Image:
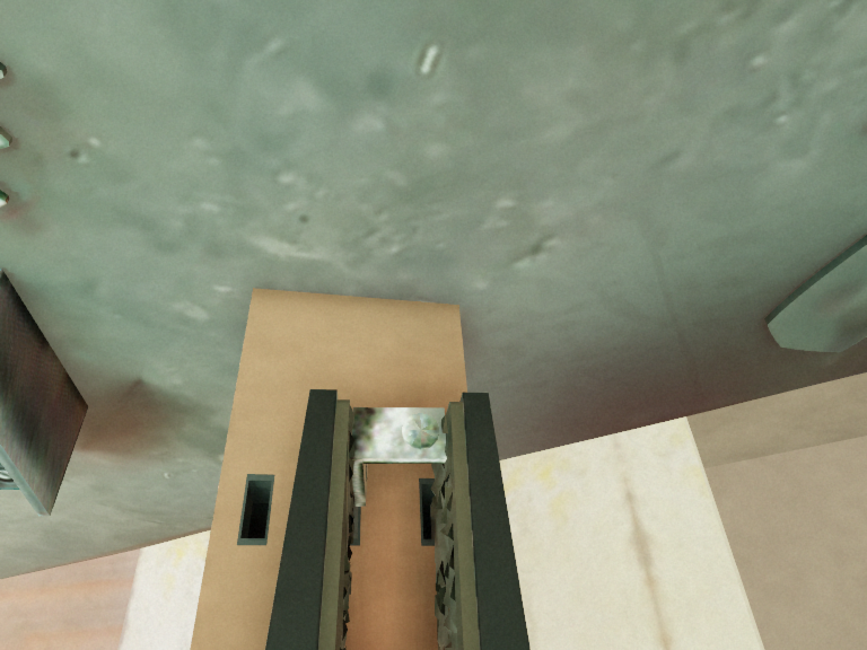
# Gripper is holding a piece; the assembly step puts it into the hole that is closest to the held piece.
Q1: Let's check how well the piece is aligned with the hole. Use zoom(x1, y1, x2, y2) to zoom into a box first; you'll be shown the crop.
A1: zoom(270, 420, 450, 600)
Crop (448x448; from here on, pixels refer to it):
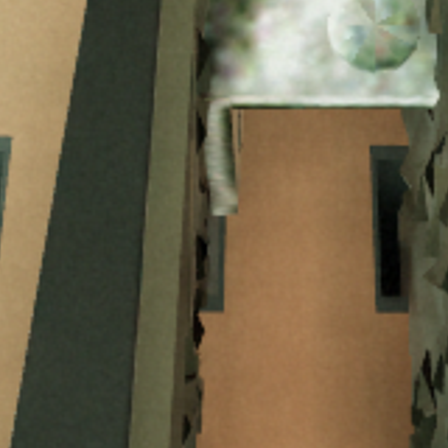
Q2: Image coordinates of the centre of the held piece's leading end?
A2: (228, 162)
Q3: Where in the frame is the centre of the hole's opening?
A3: (192, 223)
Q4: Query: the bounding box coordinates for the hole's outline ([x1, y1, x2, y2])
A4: [161, 155, 221, 295]
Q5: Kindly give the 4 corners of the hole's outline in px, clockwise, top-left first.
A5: (167, 155), (221, 156), (217, 295), (161, 294)
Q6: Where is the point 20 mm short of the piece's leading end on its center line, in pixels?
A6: (219, 45)
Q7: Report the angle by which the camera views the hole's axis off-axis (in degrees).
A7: 19°
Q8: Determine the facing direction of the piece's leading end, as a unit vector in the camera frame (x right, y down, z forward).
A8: [-0.07, 0.60, 0.80]
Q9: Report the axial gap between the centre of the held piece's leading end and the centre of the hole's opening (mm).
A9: 14.3 mm
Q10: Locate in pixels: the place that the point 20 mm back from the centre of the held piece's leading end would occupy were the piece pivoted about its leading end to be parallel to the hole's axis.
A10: (257, 49)
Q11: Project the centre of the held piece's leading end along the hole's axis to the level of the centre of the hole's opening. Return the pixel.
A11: (212, 225)
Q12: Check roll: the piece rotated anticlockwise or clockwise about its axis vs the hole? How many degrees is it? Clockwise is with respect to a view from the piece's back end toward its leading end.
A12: Clockwise, 1°
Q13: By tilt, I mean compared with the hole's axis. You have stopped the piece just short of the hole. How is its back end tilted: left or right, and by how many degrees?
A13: Left, 7°
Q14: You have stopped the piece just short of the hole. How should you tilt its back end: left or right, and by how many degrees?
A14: Right, 7°
